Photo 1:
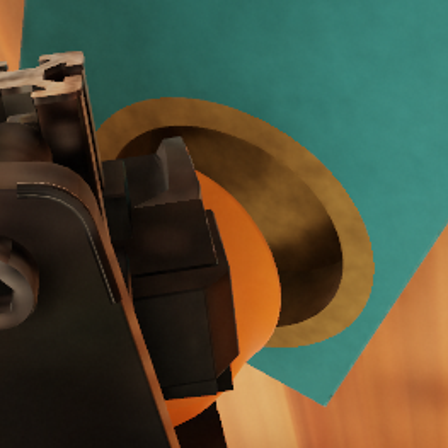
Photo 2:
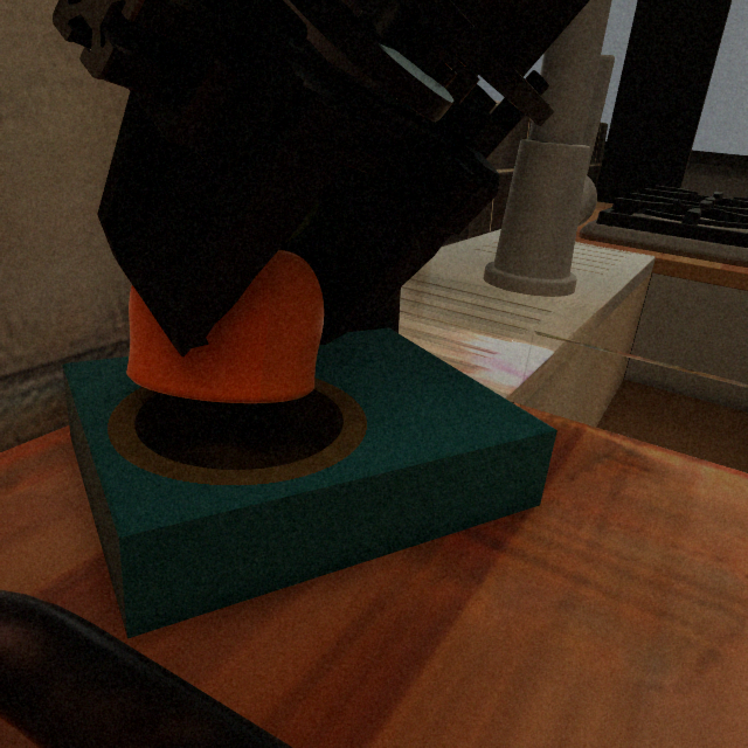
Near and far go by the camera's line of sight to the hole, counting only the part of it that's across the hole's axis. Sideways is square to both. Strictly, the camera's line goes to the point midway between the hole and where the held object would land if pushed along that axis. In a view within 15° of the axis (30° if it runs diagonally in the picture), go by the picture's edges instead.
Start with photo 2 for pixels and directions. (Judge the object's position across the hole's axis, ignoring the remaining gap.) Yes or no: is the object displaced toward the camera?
No
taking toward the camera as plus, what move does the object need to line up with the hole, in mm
+2 mm
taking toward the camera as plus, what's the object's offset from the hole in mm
-2 mm
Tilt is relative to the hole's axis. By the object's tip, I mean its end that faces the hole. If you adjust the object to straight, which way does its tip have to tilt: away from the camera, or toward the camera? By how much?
Away from the camera, 12 degrees
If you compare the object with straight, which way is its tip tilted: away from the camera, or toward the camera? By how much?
Toward the camera, 12 degrees
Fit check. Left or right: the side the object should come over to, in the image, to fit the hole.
Right
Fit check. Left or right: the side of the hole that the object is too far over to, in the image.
Left
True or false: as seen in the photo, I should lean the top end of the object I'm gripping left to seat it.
True
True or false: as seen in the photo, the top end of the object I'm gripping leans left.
False
